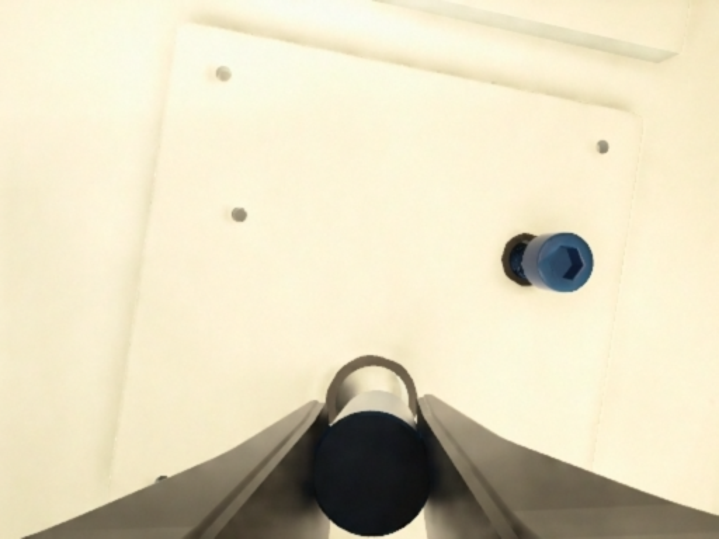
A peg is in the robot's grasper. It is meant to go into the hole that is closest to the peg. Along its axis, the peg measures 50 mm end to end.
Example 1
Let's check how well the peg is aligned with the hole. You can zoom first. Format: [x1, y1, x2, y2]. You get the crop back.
[260, 259, 540, 539]
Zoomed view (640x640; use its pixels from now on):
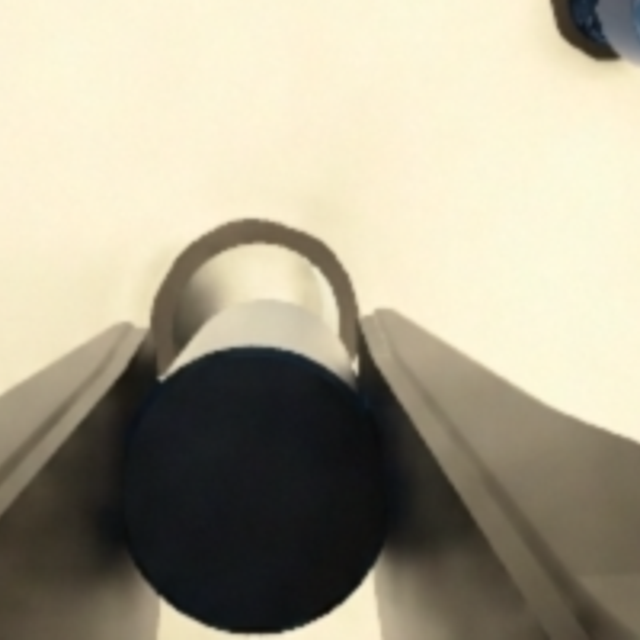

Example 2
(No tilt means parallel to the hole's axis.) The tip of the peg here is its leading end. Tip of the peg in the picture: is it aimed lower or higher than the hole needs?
lower

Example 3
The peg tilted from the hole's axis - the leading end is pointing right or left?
Right

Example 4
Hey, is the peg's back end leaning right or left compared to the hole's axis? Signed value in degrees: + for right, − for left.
-12

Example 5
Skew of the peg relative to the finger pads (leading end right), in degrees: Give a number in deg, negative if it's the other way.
0

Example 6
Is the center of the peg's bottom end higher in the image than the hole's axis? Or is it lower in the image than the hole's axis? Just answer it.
Lower

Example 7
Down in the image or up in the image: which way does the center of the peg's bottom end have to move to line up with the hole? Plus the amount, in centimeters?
Up, 0.19 cm

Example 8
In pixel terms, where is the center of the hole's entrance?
(257, 329)

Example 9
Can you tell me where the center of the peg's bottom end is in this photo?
(266, 388)

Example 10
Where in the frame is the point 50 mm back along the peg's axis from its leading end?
(253, 490)

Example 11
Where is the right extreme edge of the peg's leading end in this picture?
(354, 386)

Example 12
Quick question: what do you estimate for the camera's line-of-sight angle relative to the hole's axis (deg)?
17°

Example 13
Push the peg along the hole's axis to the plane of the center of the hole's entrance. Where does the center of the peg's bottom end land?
(238, 348)

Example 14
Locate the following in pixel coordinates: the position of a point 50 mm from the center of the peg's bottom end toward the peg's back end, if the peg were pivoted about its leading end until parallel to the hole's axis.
(433, 627)

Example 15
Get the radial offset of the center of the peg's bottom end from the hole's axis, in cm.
0.26 cm
